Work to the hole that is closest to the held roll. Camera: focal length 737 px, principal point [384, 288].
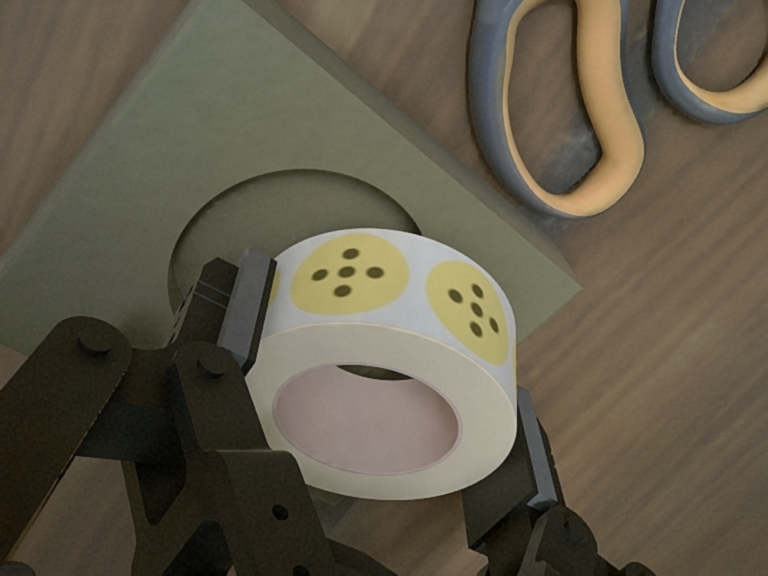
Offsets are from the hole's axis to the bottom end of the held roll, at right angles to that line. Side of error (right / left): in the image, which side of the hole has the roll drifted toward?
Right
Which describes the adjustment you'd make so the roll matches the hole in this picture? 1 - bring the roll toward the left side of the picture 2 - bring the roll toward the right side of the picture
1
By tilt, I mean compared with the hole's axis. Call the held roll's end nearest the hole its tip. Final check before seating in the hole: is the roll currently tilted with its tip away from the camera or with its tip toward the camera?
It is tilted with its tip 9.6° toward the camera.
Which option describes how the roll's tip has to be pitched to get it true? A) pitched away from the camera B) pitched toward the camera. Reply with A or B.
A
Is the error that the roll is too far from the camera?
Yes
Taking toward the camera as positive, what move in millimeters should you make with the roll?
2.8 mm
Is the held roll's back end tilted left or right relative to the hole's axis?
Left
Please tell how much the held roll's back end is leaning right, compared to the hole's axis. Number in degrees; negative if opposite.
-15.6
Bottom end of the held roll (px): [381, 328]
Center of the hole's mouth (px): [303, 289]
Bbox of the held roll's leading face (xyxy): [251, 227, 515, 408]
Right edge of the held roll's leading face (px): [515, 334]
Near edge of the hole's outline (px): [280, 170]
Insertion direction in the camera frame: [-0.14, -0.55, 0.82]
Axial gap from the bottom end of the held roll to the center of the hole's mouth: 18.0 mm
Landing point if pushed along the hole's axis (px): [372, 287]
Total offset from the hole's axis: 17.8 mm
